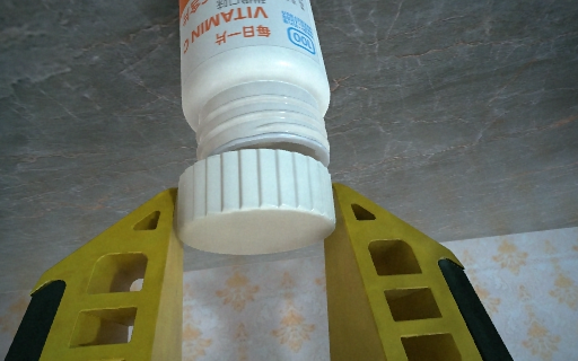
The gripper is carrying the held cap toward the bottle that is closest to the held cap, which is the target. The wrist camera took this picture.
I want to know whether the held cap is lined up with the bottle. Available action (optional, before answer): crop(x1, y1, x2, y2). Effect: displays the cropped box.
crop(120, 91, 390, 361)
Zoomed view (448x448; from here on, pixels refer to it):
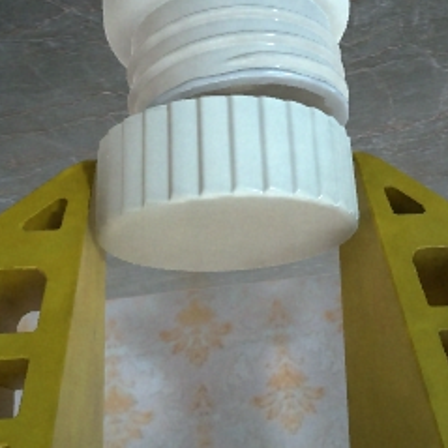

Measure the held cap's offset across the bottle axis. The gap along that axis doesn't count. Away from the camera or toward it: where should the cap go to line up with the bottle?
Toward it

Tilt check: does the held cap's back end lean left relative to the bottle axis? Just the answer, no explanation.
Yes

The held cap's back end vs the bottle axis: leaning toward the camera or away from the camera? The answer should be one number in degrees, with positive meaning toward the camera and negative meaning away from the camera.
-0.2

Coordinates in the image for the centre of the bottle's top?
(243, 132)

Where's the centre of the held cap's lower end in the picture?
(226, 155)

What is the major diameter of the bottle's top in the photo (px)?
217 px

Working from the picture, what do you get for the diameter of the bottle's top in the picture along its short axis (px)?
97 px

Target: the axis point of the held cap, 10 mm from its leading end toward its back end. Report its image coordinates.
(228, 211)

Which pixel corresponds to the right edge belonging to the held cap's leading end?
(349, 147)

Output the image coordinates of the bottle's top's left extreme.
(133, 145)

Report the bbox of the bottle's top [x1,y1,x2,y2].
[133, 75, 350, 175]

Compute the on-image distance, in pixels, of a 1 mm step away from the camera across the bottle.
2.6

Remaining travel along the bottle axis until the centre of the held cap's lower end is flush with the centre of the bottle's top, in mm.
2.5 mm

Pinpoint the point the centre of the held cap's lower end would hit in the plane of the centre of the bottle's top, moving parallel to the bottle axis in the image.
(224, 142)
